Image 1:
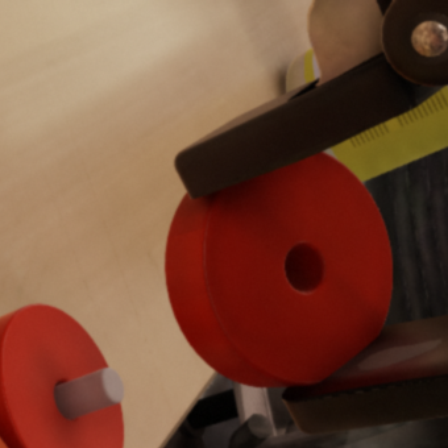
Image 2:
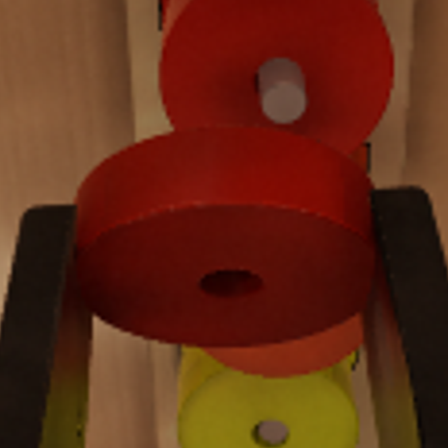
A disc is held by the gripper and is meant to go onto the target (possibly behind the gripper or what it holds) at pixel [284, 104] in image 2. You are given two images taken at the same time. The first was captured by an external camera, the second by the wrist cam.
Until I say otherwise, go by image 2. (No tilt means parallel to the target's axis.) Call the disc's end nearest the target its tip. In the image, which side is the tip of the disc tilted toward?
Right
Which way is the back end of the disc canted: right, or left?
It's canted left.
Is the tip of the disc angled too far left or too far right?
Too far right
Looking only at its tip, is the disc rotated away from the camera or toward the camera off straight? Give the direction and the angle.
Toward the camera, 29.9°
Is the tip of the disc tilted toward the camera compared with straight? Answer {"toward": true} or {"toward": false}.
{"toward": true}
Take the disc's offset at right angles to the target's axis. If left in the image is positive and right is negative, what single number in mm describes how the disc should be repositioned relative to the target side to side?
-9.3 mm
